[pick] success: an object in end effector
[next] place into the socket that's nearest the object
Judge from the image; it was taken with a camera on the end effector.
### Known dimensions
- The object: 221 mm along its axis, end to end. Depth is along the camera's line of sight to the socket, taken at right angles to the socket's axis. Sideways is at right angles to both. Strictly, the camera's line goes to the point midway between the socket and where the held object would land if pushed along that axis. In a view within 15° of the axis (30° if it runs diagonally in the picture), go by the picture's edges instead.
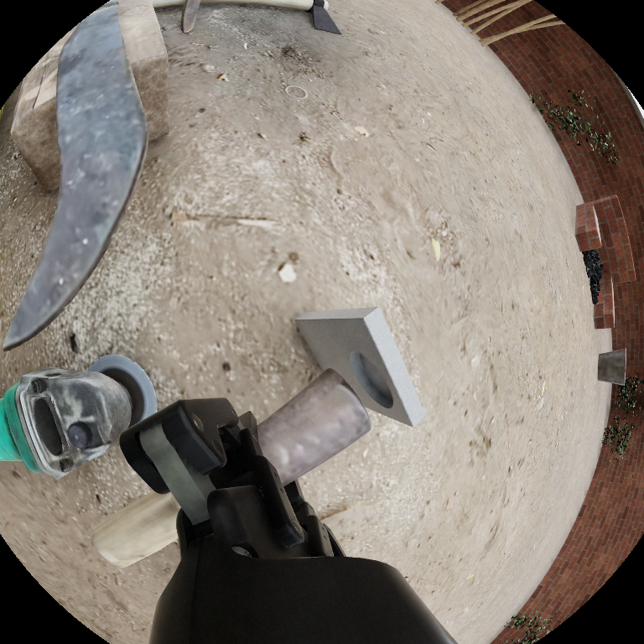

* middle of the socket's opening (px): [370, 381]
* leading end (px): [349, 399]
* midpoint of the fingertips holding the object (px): [259, 450]
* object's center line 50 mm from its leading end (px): [291, 443]
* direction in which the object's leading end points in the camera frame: [0.78, -0.50, 0.38]
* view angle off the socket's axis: 67 degrees
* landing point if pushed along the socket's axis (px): [376, 376]
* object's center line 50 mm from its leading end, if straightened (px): [292, 444]
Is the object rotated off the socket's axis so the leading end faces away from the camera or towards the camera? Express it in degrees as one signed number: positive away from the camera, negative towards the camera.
0
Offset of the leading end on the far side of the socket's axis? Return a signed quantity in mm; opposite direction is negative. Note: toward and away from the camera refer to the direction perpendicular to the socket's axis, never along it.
-14.4
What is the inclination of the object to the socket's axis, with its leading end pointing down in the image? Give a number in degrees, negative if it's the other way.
2
